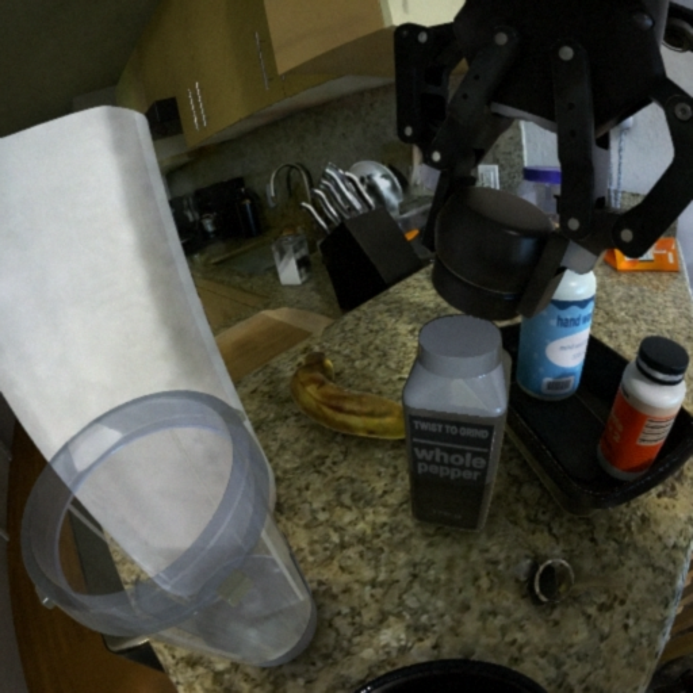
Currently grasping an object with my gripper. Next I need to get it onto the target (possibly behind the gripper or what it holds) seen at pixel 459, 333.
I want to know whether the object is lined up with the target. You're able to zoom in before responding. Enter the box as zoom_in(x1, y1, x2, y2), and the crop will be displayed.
zoom_in(340, 160, 580, 400)
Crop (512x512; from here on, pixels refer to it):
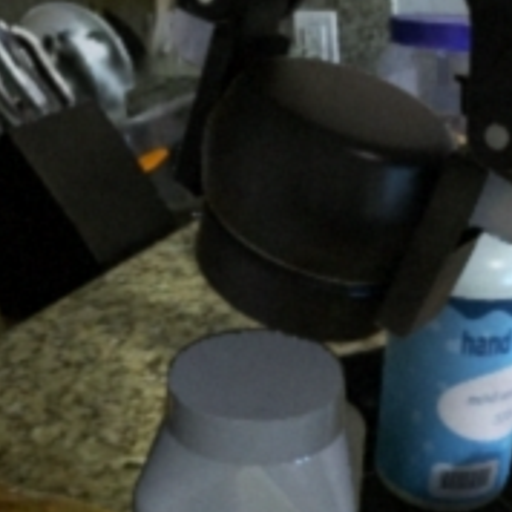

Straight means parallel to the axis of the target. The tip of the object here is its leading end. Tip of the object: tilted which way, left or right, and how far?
16° to the left

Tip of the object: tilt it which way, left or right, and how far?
16° to the right

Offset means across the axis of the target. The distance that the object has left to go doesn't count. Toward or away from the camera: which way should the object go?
Toward the camera

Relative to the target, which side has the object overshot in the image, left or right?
Right

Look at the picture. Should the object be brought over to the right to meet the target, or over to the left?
left

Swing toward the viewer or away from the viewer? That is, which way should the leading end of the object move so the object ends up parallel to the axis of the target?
Toward

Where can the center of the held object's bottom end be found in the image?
x=297, y=271

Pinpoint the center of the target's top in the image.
x=255, y=369

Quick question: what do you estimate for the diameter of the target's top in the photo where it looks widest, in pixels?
178 px

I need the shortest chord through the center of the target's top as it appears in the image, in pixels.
94 px

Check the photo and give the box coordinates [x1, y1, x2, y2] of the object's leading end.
[193, 210, 395, 345]

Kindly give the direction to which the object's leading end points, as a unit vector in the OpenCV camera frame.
[-0.04, 0.67, 0.74]

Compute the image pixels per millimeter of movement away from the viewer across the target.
2.2

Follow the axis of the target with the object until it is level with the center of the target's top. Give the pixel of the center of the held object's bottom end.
x=296, y=360

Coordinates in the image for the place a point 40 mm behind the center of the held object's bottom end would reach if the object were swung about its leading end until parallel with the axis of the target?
x=289, y=90
